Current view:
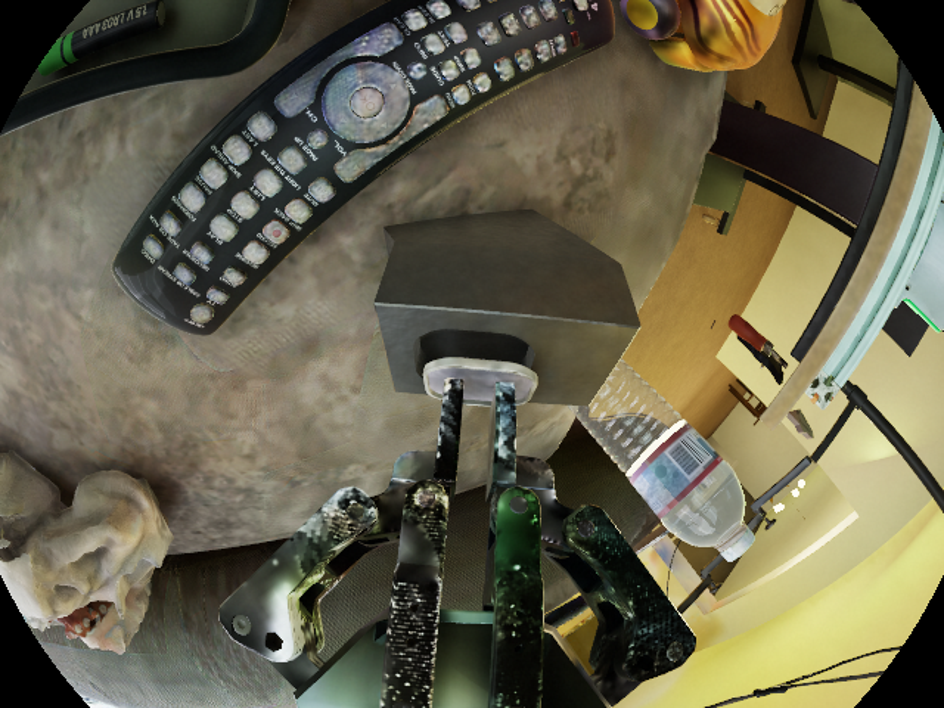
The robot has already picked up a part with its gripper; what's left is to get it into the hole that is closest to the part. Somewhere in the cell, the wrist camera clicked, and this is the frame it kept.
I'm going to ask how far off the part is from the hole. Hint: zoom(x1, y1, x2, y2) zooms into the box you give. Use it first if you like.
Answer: zoom(370, 260, 590, 480)
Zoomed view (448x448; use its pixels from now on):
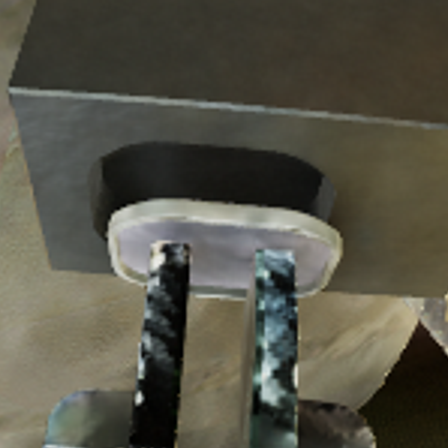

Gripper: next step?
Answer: Swing the part's tail end 7.5° towards the camera, pivoting on its leading end. Move the part 2.9 mm left and 5.8 mm towards the camera. Then guide it straight in.
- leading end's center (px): (223, 247)
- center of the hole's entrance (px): (208, 212)
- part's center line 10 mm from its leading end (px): (219, 299)
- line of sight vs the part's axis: 65.9°
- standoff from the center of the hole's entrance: 3.2 mm
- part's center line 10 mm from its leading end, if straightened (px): (220, 296)
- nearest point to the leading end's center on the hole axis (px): (207, 228)
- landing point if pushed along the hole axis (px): (224, 231)
